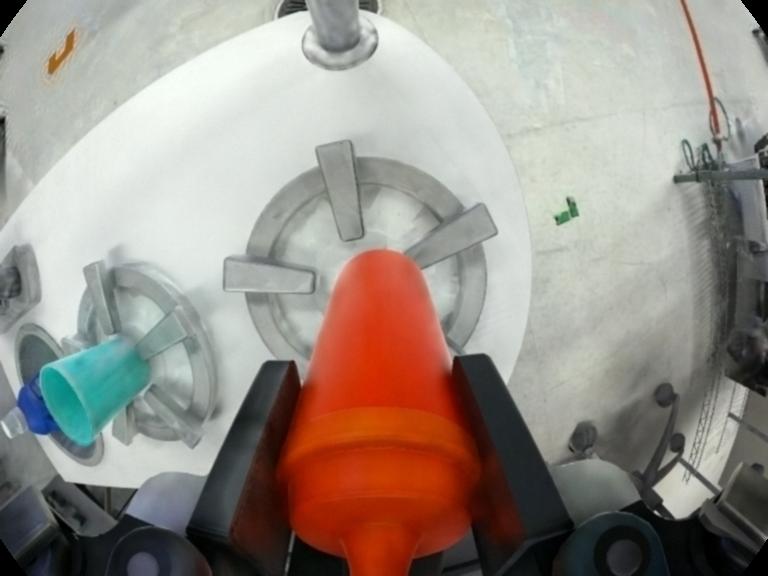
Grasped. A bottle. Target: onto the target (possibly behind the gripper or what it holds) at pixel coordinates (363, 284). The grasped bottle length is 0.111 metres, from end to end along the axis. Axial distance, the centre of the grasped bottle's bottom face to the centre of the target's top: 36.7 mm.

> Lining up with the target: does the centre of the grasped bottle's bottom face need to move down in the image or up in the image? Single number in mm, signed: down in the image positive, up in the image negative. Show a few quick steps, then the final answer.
Leading end at (381,292), target at (363,284)
Gap along the axis ≈ 36.7 mm
Pushed straight on, it lands at (378,277)
Its miss has a component of 6.6 px up in the image
Scale that way ≈ 1.95 px/mm
Offset = 6.6 / 1.95 = 3.4 mm
=> 3.4
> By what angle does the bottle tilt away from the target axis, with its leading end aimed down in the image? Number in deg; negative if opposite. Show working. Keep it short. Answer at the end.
Leading end at (381,292)
50 mm back along its center line: (381,372)
If it were straight, that would be at (386,333)
The difference has a component of 41.2 px down in the image
At about 3.75 px/mm, that's 41.2 / 3.75 = 11.0 mm
Its rear end leans asin(11.0 / 50) = 13° that way, so its leading end points up in the image
=> -13
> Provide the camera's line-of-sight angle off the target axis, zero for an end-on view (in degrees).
10°
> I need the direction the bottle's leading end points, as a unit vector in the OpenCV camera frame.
[-0.01, -0.40, 0.92]
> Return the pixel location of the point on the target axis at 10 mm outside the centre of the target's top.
(363,288)
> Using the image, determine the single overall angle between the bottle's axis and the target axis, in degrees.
13°
